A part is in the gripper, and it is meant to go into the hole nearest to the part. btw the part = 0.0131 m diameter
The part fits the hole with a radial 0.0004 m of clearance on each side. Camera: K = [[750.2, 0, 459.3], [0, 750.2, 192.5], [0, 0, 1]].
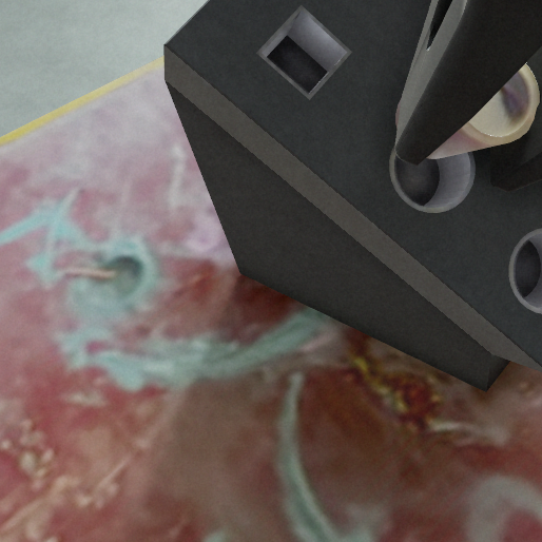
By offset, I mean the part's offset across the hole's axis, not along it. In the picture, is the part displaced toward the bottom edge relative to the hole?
No
